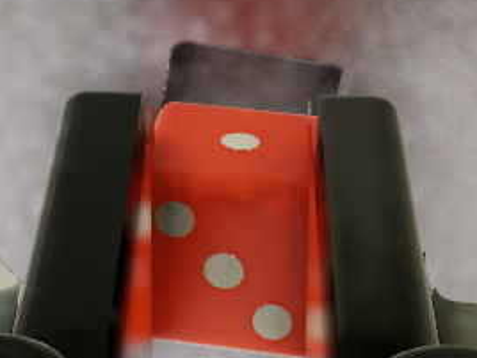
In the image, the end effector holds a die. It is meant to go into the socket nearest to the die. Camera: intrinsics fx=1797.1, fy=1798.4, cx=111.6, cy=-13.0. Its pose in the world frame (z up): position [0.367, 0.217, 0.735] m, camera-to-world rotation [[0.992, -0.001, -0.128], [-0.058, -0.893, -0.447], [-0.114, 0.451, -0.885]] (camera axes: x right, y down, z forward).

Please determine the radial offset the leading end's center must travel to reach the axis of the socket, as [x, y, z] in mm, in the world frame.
[-0.3, 0.2, 0.0]
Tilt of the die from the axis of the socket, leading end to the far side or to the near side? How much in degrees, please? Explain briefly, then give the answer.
Leading end at [246, 184]
10 mm back along its center line: [232, 238]
If it were straight, that would be at [240, 251]
The difference has a component of 11.2 px to the near side
At about 10.04 px/mm, that's 11.2 / 10.04 = 1.1 mm
Its rear end leans asin(1.1 / 10) = 6° that way, so its leading end points to the far side
Final answer: far side, 6 deg
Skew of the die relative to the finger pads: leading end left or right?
right
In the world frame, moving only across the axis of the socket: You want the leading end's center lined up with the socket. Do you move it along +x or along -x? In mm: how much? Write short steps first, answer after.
Move right ≈ -0.3 mm, along [0.99, -0.10, 0.00]
Move to the far side ≈ -0.1 mm, along [-0.10, -0.99, 0.00]
x: -0.3 × 0.99 + -0.1 × -0.1 = -0.3 mm
Final answer: -x, 0.3 mm
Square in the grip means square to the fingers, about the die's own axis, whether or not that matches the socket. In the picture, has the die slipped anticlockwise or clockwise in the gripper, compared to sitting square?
clockwise
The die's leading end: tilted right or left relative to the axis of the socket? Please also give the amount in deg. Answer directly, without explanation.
right, 4 deg
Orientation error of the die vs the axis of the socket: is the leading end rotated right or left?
right
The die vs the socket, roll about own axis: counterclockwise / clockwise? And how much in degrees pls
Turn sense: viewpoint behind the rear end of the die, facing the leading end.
counterclockwise, 7 deg
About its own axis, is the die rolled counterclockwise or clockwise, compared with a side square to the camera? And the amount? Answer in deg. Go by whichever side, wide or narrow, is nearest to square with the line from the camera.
counterclockwise, 10 deg
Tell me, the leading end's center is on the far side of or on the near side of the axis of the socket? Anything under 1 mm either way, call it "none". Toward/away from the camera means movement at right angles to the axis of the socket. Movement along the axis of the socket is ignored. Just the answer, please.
none
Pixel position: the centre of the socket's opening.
[248, 129]
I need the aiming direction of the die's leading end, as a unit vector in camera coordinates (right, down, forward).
[0.18, -0.34, 0.92]
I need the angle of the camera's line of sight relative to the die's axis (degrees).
27 deg
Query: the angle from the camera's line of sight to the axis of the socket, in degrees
31 deg
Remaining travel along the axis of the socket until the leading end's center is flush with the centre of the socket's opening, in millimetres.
8.9 mm
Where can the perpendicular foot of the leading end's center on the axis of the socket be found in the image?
[243, 183]
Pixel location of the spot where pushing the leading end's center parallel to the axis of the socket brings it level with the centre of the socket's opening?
[251, 131]
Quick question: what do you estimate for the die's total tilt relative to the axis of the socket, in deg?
8 deg
